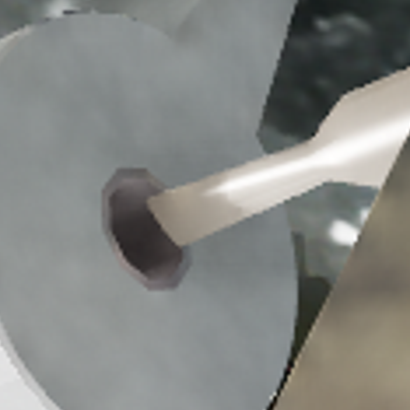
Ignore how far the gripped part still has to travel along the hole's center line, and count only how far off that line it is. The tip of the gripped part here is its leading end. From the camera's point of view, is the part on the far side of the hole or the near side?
The near side

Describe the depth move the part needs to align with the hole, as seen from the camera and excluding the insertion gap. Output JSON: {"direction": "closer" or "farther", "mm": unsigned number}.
{"direction": "farther", "mm": 2}

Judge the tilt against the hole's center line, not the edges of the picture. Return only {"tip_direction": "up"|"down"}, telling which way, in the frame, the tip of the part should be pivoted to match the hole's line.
{"tip_direction": "up"}

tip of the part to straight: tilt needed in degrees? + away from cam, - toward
+6°

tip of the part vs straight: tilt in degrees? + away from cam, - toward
-6°

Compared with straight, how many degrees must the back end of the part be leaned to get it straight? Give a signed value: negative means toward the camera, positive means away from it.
-6°
